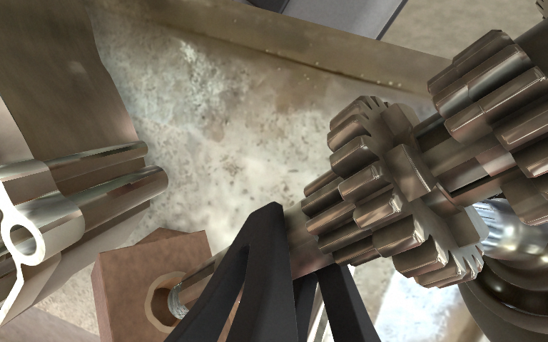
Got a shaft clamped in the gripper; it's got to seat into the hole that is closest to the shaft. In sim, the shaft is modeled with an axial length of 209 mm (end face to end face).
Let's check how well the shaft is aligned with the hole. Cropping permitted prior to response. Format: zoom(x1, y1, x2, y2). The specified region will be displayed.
zoom(130, 222, 250, 342)
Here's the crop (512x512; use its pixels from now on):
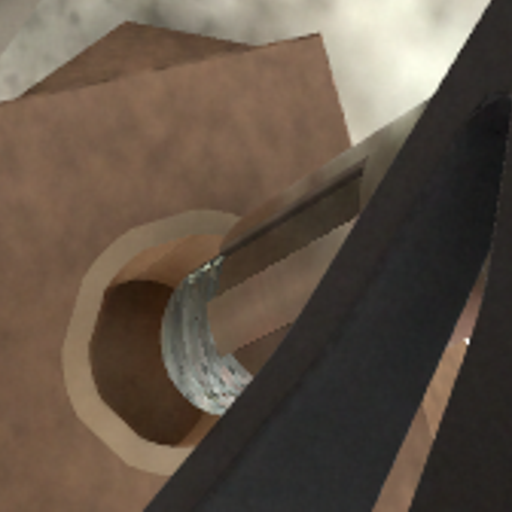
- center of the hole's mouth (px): [193, 336]
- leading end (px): [229, 336]
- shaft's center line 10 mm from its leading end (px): [271, 314]
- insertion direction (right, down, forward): [-0.50, 0.45, 0.74]
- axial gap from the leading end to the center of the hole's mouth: 2.2 mm
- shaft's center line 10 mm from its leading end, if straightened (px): [255, 323]
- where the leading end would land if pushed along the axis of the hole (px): [223, 339]
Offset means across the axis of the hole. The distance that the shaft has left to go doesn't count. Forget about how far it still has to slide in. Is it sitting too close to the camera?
No
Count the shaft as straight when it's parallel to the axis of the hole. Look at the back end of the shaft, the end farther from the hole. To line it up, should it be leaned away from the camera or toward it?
Toward it
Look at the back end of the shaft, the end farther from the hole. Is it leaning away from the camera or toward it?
Away
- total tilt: 11.0°
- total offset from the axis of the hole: 3.4 mm
